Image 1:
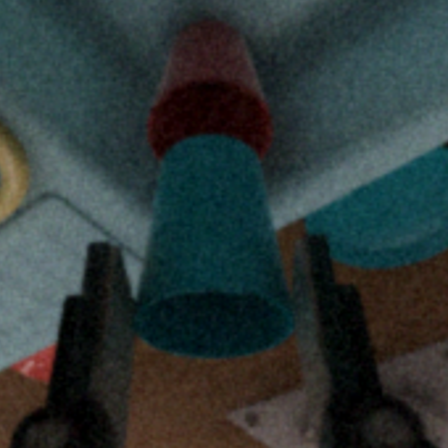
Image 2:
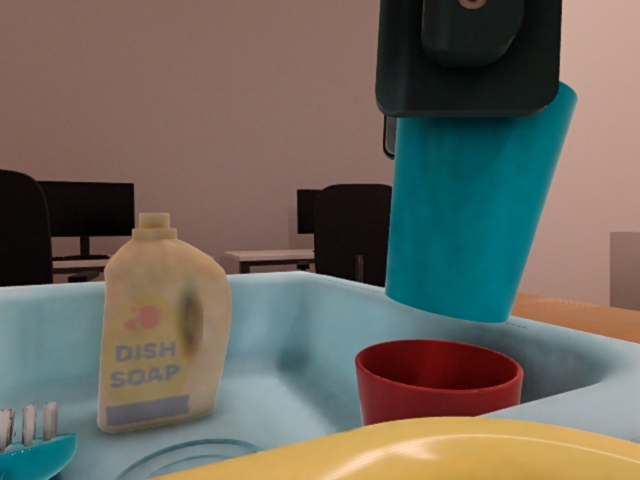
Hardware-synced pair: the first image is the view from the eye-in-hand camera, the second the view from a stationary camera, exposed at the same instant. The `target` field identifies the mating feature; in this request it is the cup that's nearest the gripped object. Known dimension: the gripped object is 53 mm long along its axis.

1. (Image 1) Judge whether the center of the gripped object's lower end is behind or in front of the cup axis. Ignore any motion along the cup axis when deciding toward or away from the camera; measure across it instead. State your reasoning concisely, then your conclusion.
Image 1: leading end at (210, 168), cup at (209, 134)
Image 2: leading end at (443, 305), cup at (434, 360)
Let g be the gap along the axis, d the offset away from image 1's camera, and s the offset to the right in image 1
s ≈ 0.1 mm
In image 1 it looks 10.6 mm out along the axis: 0.59 g + 0.81 d = 10.6
In image 2 it looks 14.0 mm out along the axis: 0.95 g + 0.01 d + 0.3 s = 14.0
Solving: g = 14.7 mm, d = 2.4 mm
Answer: Behind
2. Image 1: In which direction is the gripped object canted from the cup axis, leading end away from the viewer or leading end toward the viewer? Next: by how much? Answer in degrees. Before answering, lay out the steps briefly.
If it were straight, the gripped object would be seen about 39° from end-on
It's seen about 50° from end-on
Its tail end leans 50 - 39 = 11° away from the viewer, so its leading end points toward the viewer
Answer: Toward, 11°
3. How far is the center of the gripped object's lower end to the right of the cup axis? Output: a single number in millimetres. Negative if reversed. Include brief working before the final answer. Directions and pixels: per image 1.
Leading end at (210, 168), cup at (209, 134)
Gap along the axis ≈ 14.6 mm
Pushed straight in, it lands at (209, 140)
Its miss has a component of 0.2 px to the right
Scale that way ≈ 3.01 px/mm
Offset = 0.2 / 3.01 = 0.1 mm
Answer: +0.1
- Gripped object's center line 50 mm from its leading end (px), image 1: (212, 315)
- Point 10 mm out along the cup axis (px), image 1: (209, 152)
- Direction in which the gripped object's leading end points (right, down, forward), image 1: [0.01, -0.78, 0.62]
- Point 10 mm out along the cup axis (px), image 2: (434, 322)
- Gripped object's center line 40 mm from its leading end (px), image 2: (472, 152)
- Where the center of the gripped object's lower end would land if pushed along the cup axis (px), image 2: (444, 360)
